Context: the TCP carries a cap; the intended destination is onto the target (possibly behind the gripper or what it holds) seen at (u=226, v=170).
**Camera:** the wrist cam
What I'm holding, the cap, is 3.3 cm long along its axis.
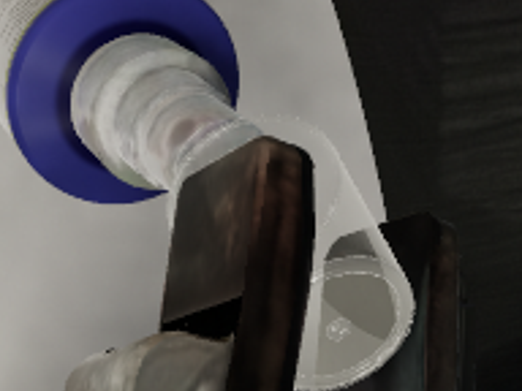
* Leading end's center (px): [256, 195]
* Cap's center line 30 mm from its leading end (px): [331, 316]
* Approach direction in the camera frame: [-0.45, -0.29, 0.84]
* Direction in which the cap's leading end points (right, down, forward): [-0.34, -0.47, 0.81]
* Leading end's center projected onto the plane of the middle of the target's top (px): [216, 164]
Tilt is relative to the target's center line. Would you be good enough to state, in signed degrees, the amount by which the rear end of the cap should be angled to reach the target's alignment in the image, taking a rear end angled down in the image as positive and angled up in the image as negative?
-10°
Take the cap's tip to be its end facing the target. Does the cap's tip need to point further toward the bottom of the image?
Yes
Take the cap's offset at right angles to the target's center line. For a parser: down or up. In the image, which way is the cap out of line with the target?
up
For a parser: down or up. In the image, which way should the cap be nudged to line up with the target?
down
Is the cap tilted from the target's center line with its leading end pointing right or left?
Right
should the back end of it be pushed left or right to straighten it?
right
